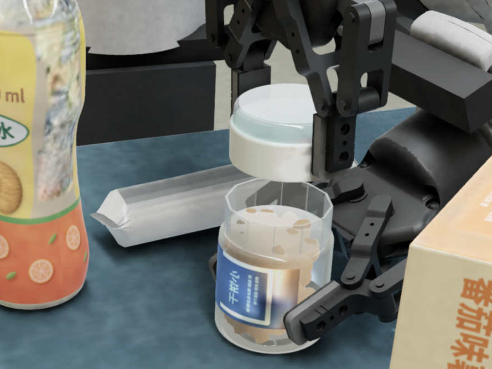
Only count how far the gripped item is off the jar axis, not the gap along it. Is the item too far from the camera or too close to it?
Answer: Too far from the camera, by 4.0 mm.
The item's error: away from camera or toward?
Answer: Away from the camera.
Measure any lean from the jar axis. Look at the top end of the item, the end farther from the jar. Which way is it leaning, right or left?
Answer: Left
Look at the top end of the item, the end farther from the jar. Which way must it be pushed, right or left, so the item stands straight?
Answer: Right
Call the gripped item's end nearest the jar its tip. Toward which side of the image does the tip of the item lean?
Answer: Right
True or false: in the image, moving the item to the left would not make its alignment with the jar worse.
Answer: True
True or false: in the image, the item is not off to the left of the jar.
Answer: True
